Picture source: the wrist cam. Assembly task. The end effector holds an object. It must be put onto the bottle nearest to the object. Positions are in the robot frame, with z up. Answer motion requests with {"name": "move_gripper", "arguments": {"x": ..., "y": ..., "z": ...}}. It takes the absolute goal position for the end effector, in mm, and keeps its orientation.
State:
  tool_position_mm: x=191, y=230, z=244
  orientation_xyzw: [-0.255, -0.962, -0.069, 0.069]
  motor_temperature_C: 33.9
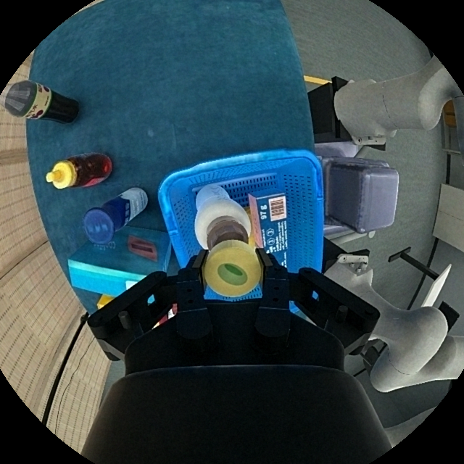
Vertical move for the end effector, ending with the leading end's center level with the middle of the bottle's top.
{"name": "move_gripper", "arguments": {"x": 191, "y": 230, "z": 217}}
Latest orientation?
[-0.255, -0.962, -0.069, 0.069]
